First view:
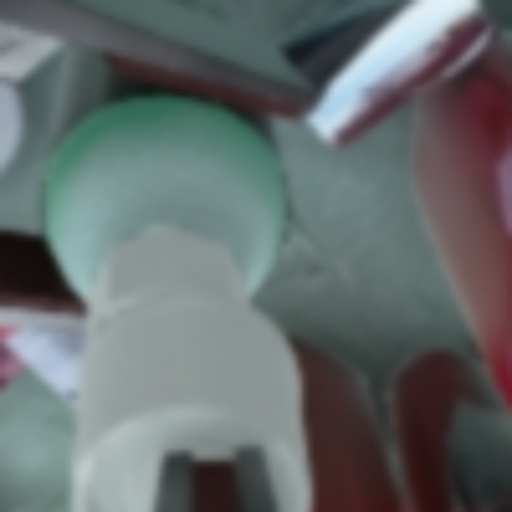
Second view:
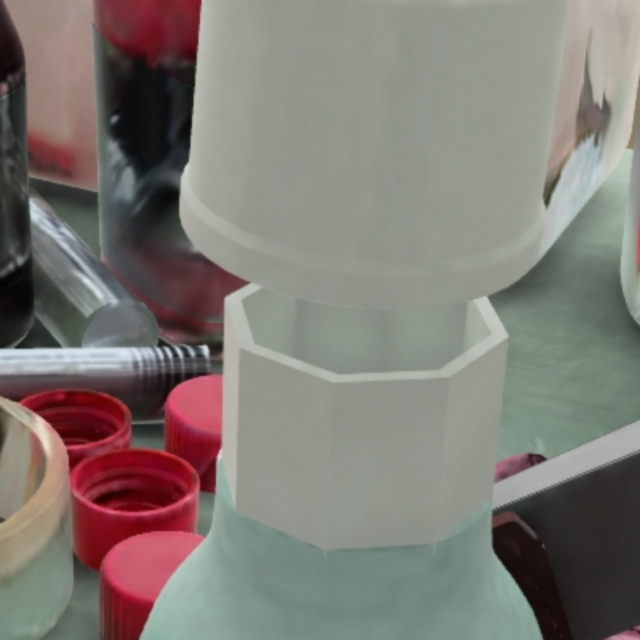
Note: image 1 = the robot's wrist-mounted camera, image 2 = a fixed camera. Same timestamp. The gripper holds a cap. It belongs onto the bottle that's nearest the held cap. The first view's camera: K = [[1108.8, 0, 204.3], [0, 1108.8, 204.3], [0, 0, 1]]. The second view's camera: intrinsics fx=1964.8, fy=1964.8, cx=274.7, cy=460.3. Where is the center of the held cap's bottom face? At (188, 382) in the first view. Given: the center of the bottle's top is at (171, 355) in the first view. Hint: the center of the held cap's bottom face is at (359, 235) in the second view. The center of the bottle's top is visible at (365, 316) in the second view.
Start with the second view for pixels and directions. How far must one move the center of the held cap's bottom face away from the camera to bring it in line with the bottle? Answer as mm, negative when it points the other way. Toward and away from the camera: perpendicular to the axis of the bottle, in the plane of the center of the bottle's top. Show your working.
The second view: leading end at (359, 235), bottle at (365, 316)
The first view: leading end at (188, 382), bottle at (171, 355)
Let g be the gap along the axis, d the offset away from the second view's camera, and s the offset to the right in the second view
s ≈ -1.0 mm
In the second view it looks 6.9 mm out along the axis: 0.9 g + 0.44 d = 6.9
In the first view it looks 2.3 mm across the axis (right is positive): -0.59 d - 0.81 s = 2.3
Solving: g = 8.9 mm, d = -2.5 mm
=> 2.5

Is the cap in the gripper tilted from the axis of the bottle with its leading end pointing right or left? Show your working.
Leading end at (359, 235)
20 mm back along its center line: (383, 11)
If it were straight, that would be at (372, 8)
The difference has a component of 10.9 px right
At about 12.37 px/mm, that's 10.9 / 12.37 = 0.9 mm
Its tail end leans asin(0.9 / 20) = 3° that way, so its leading end points left
=> Left

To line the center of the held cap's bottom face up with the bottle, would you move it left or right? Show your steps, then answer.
Leading end at (359, 235), bottle at (365, 316)
Gap along the axis ≈ 9.0 mm
Pushed straight on, it lands at (353, 328)
Its miss has a component of 11.0 px left
Scale that way ≈ 11.24 px/mm
Offset = 11.0 / 11.24 = 1.0 mm
=> Right

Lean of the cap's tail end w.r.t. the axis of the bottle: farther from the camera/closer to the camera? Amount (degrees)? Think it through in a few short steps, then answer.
Leading end at (359, 235)
20 mm back along its center line: (383, 11)
If it were straight, that would be at (372, 8)
The difference has a component of 1.7 px closer to the camera
At about 3.82 px/mm, that's 1.7 / 3.82 = 0.4 mm
Its tail end leans asin(0.4 / 20) = 1° that way, so its leading end points farther from the camera
=> Closer, 1°
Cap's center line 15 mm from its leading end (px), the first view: (190, 448)
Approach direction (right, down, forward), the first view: [-0.05, -0.47, 0.88]
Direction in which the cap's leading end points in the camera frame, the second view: [-0.08, 0.85, 0.53]
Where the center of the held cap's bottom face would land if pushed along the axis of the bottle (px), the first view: (186, 346)

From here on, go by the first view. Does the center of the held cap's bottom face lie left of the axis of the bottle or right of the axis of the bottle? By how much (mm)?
Right, 2.3 mm

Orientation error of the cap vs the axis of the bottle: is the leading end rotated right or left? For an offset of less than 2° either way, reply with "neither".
neither

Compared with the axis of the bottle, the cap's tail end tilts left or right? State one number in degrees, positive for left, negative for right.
1

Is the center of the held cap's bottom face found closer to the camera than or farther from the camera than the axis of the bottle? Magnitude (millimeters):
Closer, 1.5 mm

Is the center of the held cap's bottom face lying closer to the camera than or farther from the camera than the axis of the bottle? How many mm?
Closer, 1.5 mm
